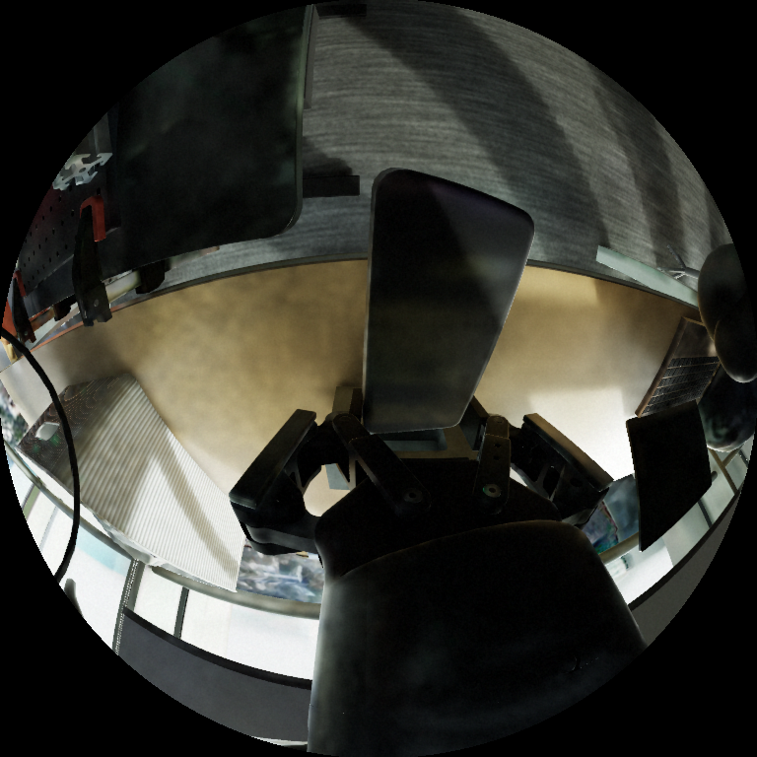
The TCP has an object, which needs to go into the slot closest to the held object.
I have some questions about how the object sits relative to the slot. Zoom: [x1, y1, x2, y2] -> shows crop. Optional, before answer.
[200, 70, 610, 480]
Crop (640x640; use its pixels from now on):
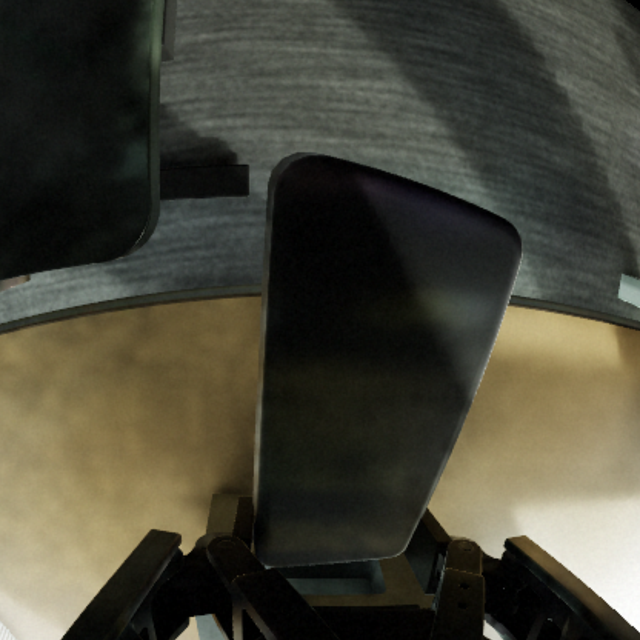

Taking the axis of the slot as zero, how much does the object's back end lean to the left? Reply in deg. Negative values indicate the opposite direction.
-2

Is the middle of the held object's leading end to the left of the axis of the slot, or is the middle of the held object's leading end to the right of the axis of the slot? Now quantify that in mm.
right, 4 mm

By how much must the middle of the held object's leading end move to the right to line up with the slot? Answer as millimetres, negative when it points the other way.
-4

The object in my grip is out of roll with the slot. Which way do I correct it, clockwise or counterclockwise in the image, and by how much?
Clockwise, by 5°.

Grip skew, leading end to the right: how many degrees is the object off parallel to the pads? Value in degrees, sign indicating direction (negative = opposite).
0

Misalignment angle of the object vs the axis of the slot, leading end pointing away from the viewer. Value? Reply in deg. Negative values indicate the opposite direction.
11

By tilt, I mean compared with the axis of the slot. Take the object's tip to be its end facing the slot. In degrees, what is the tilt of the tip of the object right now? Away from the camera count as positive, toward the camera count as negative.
+11°

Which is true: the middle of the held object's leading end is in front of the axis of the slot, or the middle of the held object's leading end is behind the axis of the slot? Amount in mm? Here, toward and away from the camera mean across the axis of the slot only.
0 mm
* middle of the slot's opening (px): [312, 574]
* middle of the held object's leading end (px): [327, 545]
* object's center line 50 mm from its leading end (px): [348, 463]
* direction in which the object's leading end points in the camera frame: [-0.04, 0.67, 0.75]
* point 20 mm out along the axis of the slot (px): [317, 544]
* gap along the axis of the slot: 21 mm
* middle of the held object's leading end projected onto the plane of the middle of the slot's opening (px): [321, 576]
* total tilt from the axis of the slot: 11°
